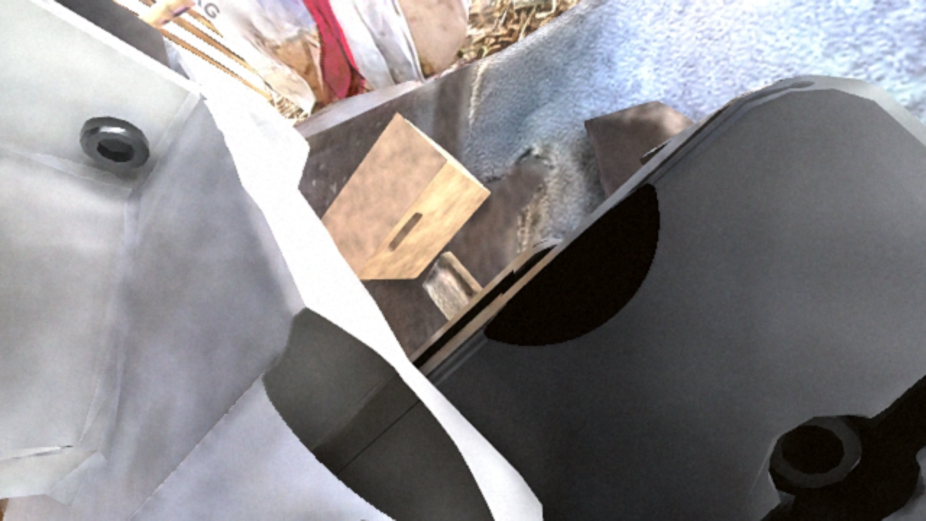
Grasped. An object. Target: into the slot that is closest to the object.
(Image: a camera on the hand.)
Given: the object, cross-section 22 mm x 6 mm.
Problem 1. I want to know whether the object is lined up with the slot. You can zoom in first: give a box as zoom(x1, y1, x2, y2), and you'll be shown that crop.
zoom(330, 170, 480, 320)
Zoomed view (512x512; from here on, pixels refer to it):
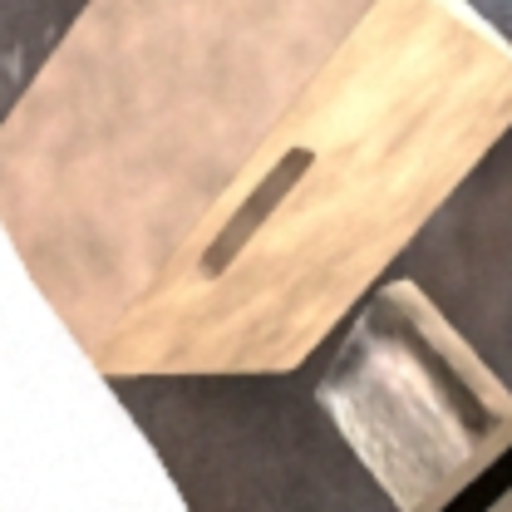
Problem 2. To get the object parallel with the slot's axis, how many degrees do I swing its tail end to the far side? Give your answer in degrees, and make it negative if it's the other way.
1
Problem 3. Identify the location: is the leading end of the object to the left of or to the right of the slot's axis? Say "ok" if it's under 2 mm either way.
ok
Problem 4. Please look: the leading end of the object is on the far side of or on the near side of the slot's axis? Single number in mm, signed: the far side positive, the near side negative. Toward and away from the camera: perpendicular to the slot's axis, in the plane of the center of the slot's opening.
2.6
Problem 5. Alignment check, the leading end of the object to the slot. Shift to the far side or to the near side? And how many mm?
near side, 2.6 mm
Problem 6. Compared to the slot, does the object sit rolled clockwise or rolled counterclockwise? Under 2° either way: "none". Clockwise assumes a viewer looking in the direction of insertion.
counterclockwise
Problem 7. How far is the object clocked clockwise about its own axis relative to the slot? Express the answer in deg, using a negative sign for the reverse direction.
-23
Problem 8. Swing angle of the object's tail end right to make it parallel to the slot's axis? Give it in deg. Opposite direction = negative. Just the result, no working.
1
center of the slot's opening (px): x=250, y=216
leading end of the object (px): x=358, y=340
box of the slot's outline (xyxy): [187, 146, 315, 282]
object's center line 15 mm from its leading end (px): x=433, y=431
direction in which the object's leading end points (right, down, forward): [-0.62, -0.71, 0.32]
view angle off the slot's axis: 61°
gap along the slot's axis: 21.5 mm
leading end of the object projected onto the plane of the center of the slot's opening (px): x=257, y=224
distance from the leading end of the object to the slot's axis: 2.6 mm
